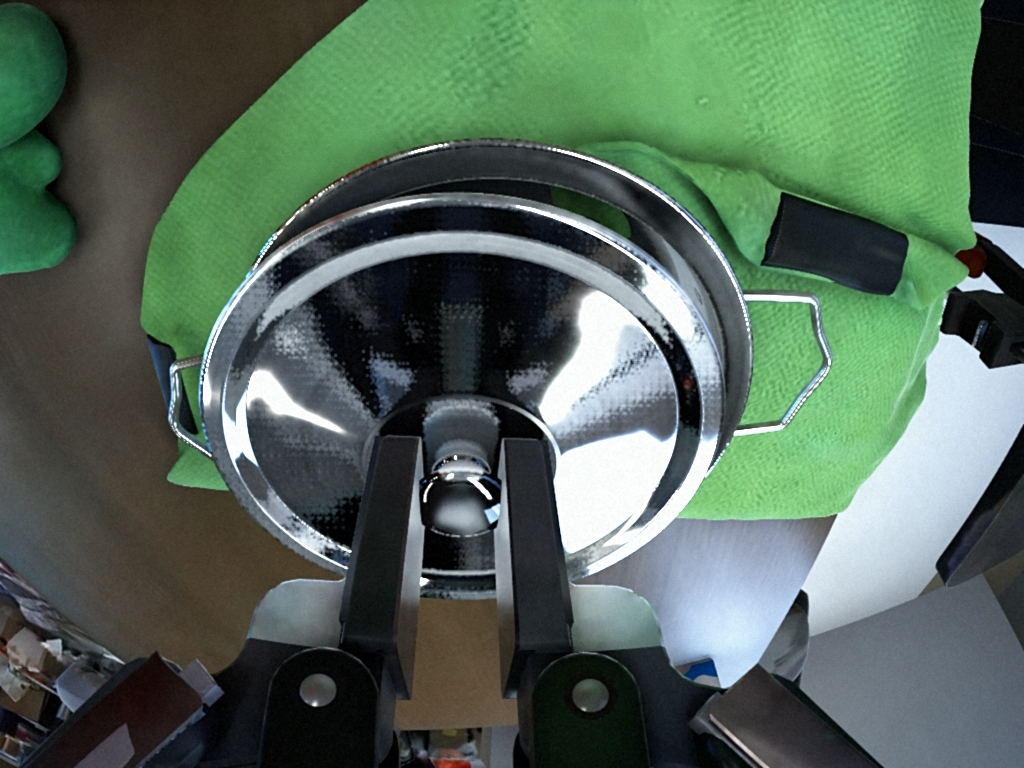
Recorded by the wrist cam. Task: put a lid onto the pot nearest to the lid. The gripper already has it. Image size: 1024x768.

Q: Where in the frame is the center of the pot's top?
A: (493, 424)
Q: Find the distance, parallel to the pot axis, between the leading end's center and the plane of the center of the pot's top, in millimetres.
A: 3.7 mm
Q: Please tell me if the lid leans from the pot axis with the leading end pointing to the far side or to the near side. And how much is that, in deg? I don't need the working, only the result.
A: 0°
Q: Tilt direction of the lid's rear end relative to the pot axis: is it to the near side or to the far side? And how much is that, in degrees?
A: 0°
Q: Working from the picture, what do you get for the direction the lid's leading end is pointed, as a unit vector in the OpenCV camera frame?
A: [-0.06, -0.61, 0.79]
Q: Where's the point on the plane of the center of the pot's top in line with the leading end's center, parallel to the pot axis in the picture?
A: (461, 443)
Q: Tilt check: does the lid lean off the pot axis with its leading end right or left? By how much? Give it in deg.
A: 0°
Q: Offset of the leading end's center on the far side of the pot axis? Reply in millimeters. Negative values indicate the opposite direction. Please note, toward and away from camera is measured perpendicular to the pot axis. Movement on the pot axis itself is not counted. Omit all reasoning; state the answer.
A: 4.8
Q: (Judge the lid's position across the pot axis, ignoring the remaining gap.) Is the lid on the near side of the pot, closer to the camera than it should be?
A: No
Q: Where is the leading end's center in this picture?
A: (461, 457)
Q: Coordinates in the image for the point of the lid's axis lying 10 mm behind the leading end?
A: (461, 499)
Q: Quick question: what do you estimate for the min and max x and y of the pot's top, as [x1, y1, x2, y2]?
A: [225, 138, 754, 572]
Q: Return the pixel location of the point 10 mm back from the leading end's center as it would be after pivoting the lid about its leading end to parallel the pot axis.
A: (460, 499)
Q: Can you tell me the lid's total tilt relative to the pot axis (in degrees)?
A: 0
